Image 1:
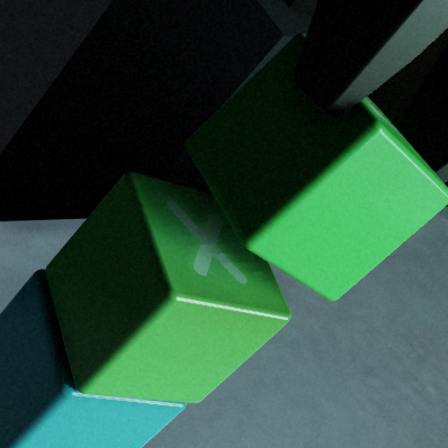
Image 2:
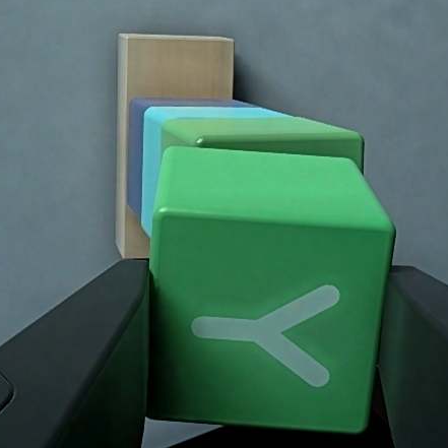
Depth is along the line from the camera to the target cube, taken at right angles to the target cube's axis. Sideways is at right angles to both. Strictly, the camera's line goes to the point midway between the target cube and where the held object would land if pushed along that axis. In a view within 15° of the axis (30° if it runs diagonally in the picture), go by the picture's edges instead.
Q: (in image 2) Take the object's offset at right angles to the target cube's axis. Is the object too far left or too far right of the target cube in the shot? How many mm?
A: Left, 6.9 mm

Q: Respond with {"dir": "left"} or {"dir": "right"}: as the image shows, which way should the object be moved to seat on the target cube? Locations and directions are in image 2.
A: {"dir": "right"}

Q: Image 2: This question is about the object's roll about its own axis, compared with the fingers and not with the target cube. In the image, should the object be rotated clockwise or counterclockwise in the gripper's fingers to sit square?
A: counterclockwise

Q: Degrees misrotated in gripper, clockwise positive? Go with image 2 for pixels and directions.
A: +3°

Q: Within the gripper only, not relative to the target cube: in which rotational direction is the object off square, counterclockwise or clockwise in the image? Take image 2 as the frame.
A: Clockwise

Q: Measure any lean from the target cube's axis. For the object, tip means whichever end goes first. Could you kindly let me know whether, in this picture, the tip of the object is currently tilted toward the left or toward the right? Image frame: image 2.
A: The tip is tilted toward the right.

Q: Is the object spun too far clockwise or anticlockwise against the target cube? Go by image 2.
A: clockwise

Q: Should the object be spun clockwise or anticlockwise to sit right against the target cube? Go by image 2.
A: anticlockwise

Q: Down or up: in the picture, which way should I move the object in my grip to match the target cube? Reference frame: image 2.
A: up

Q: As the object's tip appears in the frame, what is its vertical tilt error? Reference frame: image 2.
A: Tip tilted up

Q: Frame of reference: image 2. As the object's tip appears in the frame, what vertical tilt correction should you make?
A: Tip tilted down
